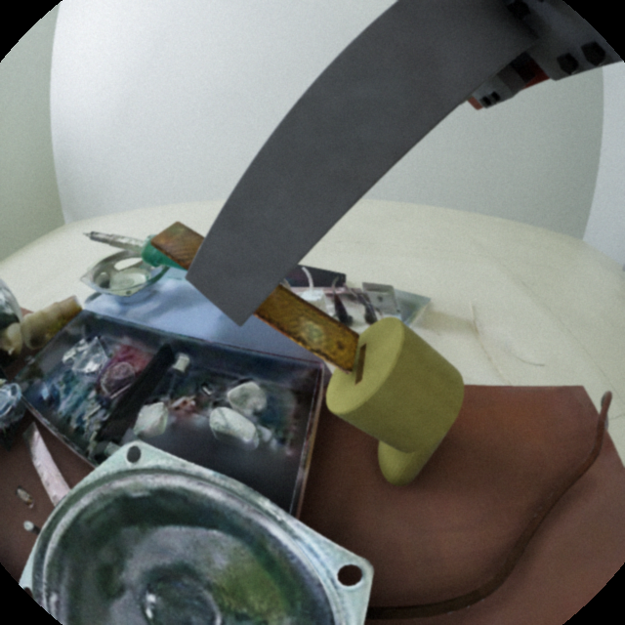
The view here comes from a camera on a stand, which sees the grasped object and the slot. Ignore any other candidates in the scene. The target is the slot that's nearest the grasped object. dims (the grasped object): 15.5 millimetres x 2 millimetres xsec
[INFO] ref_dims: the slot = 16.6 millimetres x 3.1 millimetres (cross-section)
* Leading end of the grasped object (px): (356, 355)
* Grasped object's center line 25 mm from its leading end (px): (286, 312)
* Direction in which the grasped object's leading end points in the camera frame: [0.84, 0.53, 0.08]
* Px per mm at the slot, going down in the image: 3.4
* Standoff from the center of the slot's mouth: 0.9 mm
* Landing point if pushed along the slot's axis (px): (358, 357)
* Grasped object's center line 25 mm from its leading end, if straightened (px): (290, 307)

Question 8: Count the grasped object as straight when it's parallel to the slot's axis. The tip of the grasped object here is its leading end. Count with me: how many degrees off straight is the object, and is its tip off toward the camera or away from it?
4.9 degrees, toward the camera.

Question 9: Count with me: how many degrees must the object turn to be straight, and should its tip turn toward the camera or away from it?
4.9 degrees, away from the camera.

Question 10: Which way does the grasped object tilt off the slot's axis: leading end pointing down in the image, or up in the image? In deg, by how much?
Up, 3.9°

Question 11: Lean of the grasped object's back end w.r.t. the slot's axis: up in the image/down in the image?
Down

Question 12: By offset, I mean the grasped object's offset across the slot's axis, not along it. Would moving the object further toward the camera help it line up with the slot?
Yes

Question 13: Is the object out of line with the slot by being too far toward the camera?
No

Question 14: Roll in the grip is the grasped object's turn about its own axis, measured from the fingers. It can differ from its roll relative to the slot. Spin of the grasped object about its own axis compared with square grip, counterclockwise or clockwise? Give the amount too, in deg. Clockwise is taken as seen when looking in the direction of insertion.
Clockwise, 10.2°

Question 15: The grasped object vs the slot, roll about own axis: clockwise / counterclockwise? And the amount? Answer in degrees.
Clockwise, 10.4°
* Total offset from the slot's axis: 4.2 mm
